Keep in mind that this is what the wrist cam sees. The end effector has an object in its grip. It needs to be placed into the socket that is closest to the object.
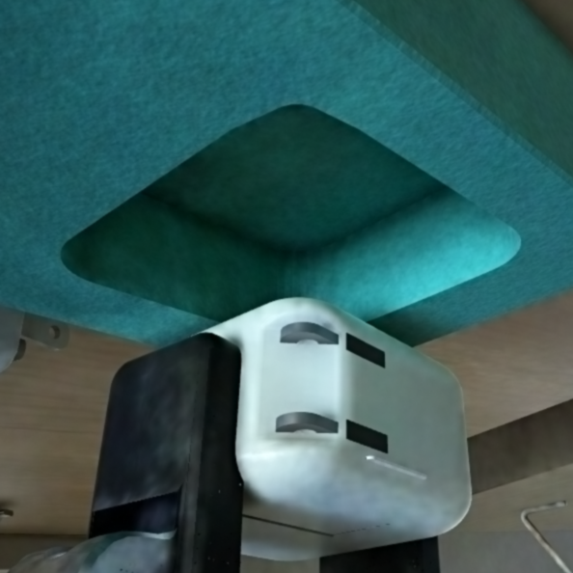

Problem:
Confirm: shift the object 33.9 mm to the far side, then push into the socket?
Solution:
No. That move goes the wrong way. Tilt the object's back end 3.4 deg right and 3.5 deg to the far side, pivoting on its leading end. Twist it 2.7 deg counterclockwise, as seen from its back end. Move the object 33.9 mm to the near side. Then guide it straight in.
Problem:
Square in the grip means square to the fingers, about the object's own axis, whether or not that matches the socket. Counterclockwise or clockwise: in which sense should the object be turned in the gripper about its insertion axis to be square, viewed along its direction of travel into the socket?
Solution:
Clockwise
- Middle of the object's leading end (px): (297, 360)
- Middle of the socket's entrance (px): (299, 256)
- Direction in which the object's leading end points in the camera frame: [-0.02, -0.84, 0.55]
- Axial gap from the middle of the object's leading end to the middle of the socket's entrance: 2.5 mm
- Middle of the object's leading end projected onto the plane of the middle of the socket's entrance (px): (297, 346)
